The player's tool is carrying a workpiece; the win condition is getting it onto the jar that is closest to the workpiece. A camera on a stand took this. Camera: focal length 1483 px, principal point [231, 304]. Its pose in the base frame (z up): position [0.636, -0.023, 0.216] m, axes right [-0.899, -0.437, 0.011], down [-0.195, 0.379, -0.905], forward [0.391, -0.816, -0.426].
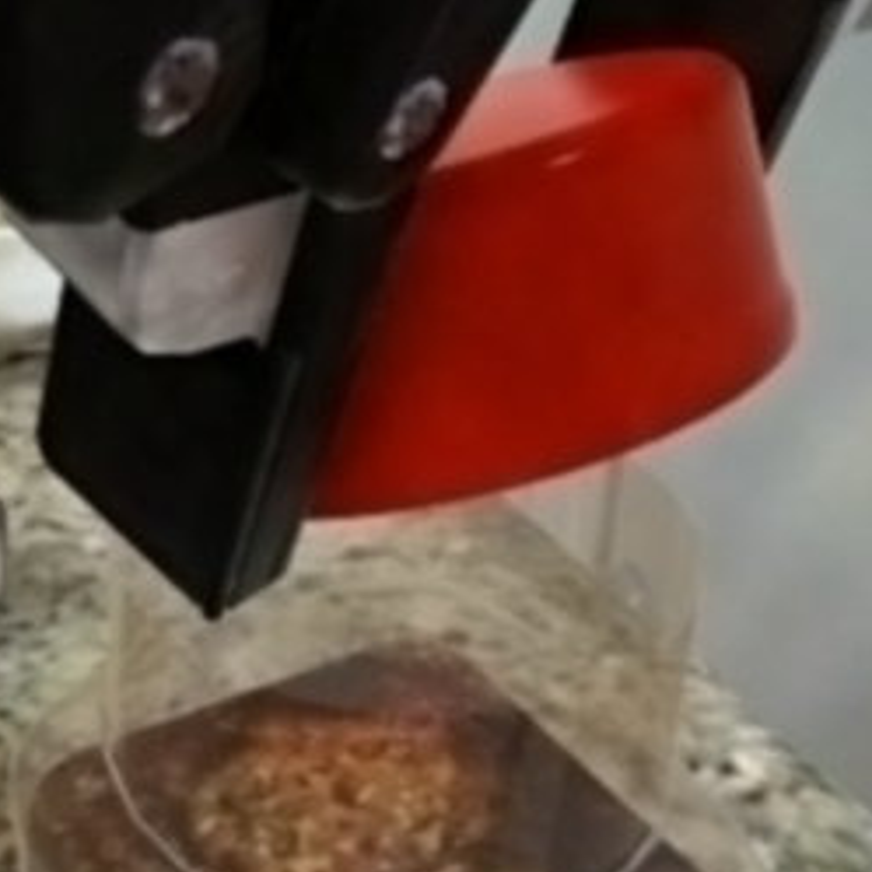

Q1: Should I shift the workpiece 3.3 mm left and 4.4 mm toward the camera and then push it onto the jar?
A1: Not yet. Tilt the workpiece's rear end 17 deg right and 10 deg toward the camera, pivoting on its bottom. Then make that move, and guide it straight on.
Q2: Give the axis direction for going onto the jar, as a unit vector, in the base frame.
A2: [0.00, 0.00, -1.00]
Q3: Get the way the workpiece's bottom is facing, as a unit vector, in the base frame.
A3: [-0.33, 0.08, -0.94]
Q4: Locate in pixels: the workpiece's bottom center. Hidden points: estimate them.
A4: [448, 380]
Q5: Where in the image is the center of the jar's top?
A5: [399, 518]
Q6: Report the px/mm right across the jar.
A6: 11.7
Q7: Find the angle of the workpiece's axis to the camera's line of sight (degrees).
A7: 73
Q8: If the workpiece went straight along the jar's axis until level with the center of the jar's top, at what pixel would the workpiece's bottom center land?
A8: [439, 494]
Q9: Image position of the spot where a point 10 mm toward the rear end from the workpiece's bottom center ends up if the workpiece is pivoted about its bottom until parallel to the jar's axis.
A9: [457, 273]
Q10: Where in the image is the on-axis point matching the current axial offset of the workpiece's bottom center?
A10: [407, 402]
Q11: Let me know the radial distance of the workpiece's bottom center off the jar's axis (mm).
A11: 5.5
